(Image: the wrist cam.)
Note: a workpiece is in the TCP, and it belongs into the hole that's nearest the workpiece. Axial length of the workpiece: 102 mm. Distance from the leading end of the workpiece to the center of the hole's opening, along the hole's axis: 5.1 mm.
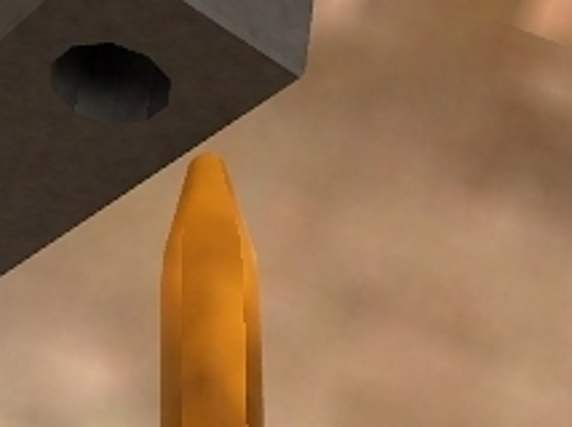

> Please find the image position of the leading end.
(206, 158)
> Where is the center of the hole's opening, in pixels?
(110, 84)
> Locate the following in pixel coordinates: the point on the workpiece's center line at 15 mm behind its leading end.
(209, 319)
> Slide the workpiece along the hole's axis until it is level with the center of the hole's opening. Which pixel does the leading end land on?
(214, 105)
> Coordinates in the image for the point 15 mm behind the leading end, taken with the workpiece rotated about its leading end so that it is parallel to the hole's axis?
(183, 323)
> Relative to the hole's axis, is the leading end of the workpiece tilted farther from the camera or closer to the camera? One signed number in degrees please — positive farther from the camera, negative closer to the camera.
+4
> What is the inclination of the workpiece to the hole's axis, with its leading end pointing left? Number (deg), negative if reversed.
+7
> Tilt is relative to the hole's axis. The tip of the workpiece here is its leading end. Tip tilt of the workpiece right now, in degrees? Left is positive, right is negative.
+7°
